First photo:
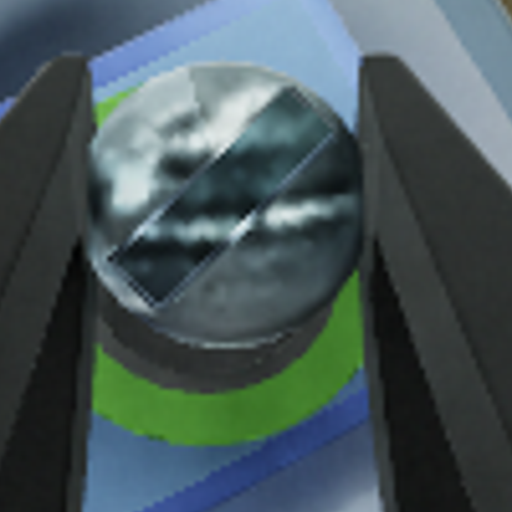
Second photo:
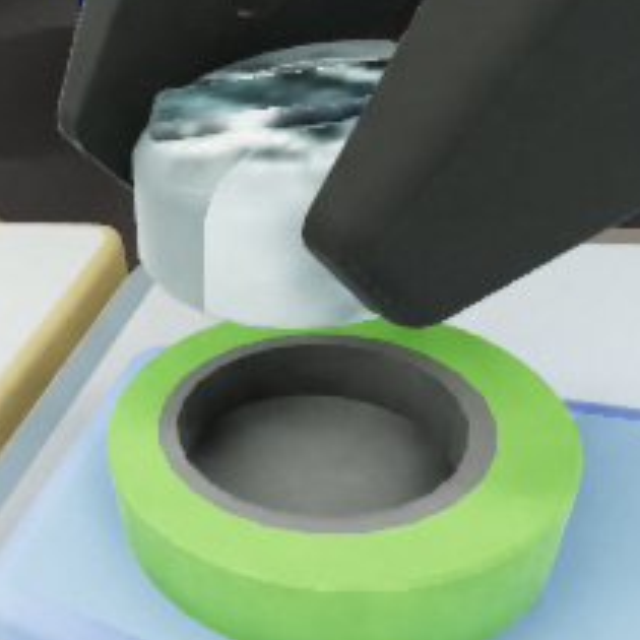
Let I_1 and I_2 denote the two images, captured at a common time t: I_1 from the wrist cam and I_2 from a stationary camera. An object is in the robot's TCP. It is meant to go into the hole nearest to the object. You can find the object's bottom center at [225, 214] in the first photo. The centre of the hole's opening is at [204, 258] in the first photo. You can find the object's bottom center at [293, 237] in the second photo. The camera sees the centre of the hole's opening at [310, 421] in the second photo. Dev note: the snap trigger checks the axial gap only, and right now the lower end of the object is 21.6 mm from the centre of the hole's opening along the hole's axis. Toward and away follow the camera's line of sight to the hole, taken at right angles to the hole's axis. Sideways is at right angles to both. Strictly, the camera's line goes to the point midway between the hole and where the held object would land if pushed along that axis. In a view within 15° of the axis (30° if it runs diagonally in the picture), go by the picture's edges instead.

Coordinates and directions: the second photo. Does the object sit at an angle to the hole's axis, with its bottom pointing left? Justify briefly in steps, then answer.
Bottom at [293, 237]
10 mm back along its center line: [304, 119]
If it were straight, that would be at [292, 117]
The difference has a component of 12.0 px right
At about 16.76 px/mm, that's 12.0 / 16.76 = 0.7 mm
Its tail end leans asin(0.7 / 10) = 4° that way, so its bottom points left
=> yes
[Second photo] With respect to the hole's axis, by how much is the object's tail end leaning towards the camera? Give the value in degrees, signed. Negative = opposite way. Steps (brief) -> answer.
If it were straight, the object would be seen about 58° from end-on
It's seen about 55° from end-on
Its tail end leans 58 - 55 = 3° towards the camera, so its bottom points away from the camera
=> +3
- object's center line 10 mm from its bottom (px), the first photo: [225, 199]
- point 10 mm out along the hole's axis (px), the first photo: [212, 247]
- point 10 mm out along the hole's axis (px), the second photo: [310, 341]
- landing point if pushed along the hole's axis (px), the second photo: [294, 429]
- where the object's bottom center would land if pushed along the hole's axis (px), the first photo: [205, 241]
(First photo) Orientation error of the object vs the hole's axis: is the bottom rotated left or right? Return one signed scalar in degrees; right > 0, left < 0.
+5
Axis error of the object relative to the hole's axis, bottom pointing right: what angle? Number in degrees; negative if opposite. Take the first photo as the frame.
+5
